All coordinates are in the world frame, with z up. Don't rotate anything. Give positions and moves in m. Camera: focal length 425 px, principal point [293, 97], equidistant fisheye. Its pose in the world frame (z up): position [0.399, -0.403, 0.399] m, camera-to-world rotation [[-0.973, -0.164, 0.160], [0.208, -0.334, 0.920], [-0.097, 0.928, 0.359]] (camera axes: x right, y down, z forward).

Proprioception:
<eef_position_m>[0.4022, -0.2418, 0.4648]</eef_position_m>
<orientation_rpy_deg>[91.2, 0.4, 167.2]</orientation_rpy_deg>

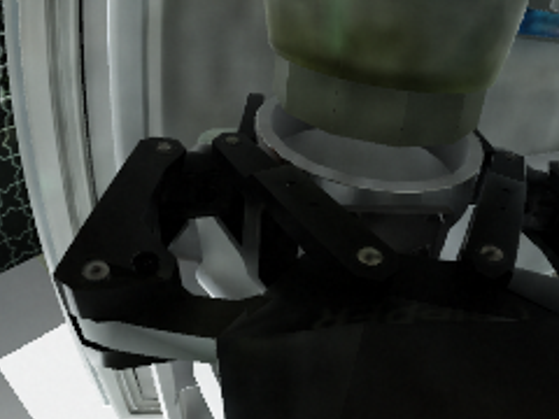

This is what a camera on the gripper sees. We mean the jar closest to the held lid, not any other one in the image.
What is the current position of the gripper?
[0.4022, -0.2418, 0.4648]
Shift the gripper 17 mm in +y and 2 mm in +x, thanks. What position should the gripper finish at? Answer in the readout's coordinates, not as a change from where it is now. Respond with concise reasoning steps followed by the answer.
Now at [0.4022, -0.2418, 0.4648]
Move by [0.0020, 0.0170, 0.0000]
x: 0.4022 + 0.0020 = 0.4042
y: -0.2418 + 0.0170 = -0.2248
z: 0.4648 + 0.0000 = 0.4648
=> [0.4042, -0.2248, 0.4648]
